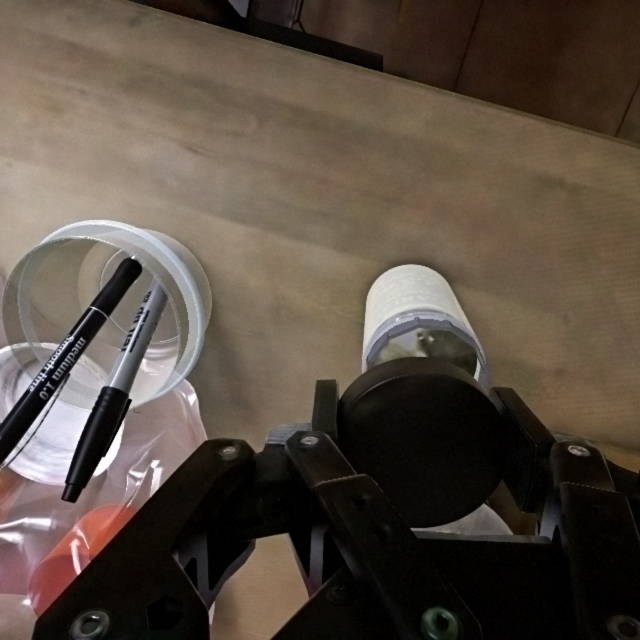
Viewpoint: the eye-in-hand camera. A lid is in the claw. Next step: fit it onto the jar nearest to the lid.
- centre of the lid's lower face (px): [413, 432]
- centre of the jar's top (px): [426, 383]
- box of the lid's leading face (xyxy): [331, 356, 496, 501]
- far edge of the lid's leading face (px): [429, 501]
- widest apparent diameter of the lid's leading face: 165 px
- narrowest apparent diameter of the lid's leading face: 145 px
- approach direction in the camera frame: [0.09, -0.29, 0.95]
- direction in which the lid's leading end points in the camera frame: [0.02, -0.28, 0.96]
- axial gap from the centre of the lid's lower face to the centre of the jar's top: 0.032 m
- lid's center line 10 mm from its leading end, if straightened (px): [416, 449]
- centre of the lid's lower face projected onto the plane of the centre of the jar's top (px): [406, 389]
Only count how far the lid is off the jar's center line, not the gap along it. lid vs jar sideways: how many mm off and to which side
8 mm, left
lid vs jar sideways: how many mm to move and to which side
8 mm, right
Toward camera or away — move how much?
1 mm toward the camera.
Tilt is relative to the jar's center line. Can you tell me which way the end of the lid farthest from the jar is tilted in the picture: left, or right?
Right
